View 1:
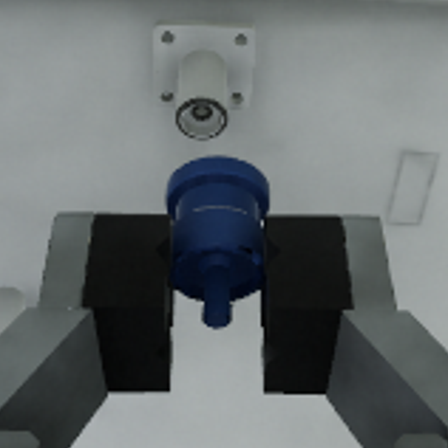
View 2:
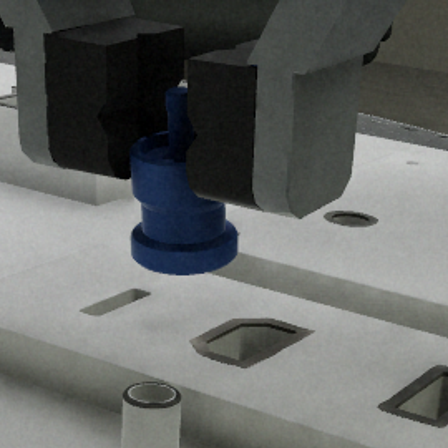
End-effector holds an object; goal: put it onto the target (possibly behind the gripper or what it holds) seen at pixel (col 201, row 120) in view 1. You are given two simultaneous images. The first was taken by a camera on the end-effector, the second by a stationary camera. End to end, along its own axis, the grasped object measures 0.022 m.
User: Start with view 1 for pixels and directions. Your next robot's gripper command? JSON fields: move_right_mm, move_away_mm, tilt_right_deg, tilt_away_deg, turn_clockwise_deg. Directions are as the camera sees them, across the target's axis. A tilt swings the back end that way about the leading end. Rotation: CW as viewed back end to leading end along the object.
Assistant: {"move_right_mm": -2.5, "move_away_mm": 3.1, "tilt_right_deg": 0, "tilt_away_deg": -7, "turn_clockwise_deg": 0}
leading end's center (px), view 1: [217, 189]
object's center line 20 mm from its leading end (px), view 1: [217, 307]
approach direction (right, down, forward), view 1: [-0.01, -0.73, 0.69]
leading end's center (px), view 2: [184, 254]
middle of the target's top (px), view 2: [152, 393]
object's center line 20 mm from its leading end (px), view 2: [180, 107]
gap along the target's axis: 20 mm
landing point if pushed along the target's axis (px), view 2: [178, 390]
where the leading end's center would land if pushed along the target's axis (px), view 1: [217, 105]

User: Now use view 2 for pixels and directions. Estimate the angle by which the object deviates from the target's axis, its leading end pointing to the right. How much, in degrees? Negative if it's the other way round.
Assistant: +4

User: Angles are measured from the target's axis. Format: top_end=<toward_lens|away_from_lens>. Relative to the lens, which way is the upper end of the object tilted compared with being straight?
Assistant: top_end=toward_lens

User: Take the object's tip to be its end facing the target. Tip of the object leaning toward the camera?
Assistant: No
